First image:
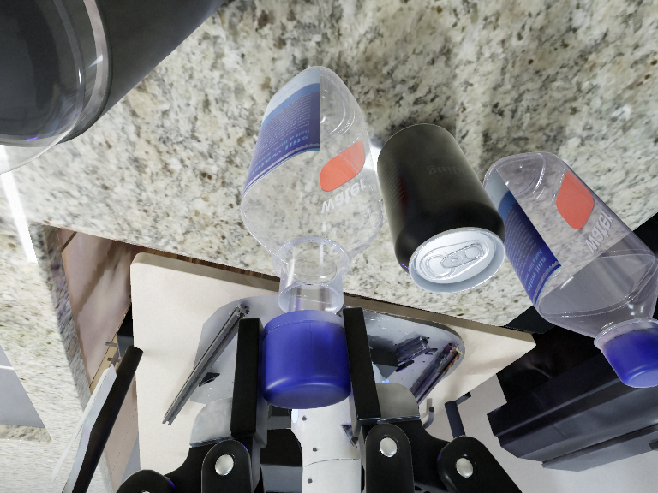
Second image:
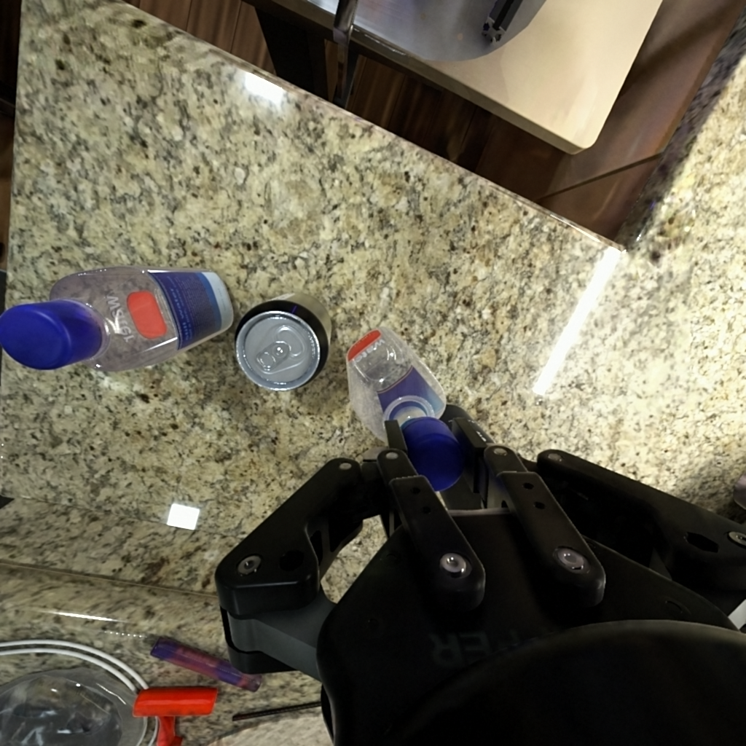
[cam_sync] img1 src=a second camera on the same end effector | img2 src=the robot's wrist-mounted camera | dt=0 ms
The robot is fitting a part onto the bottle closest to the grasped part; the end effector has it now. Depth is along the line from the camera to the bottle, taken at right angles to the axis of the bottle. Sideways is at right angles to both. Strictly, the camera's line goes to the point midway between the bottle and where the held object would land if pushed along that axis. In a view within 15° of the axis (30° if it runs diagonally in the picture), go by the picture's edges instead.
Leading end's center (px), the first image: (306, 330)
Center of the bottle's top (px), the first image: (310, 301)
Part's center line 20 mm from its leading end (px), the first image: (307, 387)
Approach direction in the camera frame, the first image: [-0.02, -0.70, 0.71]
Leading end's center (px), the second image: (424, 443)
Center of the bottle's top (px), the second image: (415, 435)
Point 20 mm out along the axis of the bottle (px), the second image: (425, 454)
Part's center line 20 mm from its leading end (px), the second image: (432, 462)
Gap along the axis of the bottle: 1.18 cm
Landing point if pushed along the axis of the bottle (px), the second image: (418, 432)
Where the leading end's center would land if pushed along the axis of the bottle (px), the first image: (307, 303)
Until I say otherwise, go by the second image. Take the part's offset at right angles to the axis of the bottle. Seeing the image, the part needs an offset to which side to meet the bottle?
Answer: The left
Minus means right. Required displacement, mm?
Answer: 2.0 mm
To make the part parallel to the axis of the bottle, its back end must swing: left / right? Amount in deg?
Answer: Right, 0.8°
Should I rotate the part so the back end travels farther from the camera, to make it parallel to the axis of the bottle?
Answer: Yes
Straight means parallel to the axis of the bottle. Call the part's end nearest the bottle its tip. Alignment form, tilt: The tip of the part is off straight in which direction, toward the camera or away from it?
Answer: The tip is off straight by 5.9° away from the camera.
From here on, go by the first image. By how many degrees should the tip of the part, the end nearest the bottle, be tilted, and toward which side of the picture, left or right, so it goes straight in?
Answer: 3.5° to the right
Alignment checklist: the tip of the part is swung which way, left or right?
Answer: left
